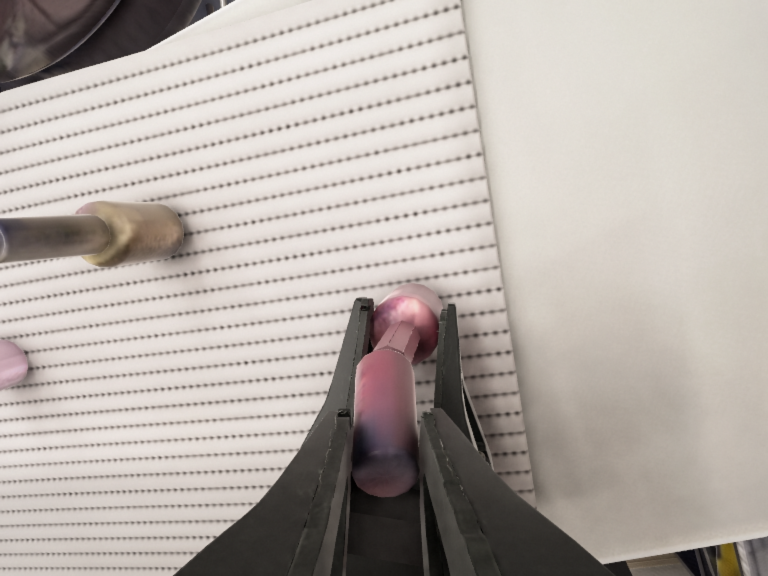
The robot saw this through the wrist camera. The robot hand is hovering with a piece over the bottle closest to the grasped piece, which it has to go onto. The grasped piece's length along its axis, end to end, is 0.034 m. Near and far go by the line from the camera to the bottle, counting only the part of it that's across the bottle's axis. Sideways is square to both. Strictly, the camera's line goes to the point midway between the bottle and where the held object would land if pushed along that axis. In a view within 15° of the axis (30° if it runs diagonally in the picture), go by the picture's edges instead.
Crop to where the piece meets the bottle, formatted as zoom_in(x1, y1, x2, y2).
zoom_in(270, 260, 490, 480)
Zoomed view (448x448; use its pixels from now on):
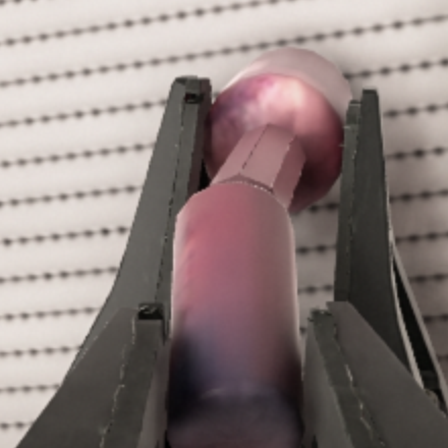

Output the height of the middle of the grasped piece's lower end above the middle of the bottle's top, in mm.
5.3 mm

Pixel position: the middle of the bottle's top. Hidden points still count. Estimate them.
[241, 216]

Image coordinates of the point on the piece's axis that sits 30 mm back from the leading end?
[235, 411]

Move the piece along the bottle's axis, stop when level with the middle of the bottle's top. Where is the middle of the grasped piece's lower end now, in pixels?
[240, 214]

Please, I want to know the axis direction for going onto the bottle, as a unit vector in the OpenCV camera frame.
[0.18, -0.17, 0.97]

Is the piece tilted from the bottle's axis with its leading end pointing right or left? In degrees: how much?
Left, 16°

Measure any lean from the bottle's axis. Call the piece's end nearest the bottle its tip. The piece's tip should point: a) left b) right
b

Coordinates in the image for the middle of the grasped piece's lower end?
[233, 228]

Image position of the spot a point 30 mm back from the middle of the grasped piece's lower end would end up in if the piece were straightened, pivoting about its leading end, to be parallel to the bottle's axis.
[182, 334]

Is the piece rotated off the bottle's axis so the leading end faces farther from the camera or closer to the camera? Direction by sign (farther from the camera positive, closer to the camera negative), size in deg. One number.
-13

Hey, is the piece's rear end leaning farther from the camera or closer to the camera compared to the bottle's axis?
Farther
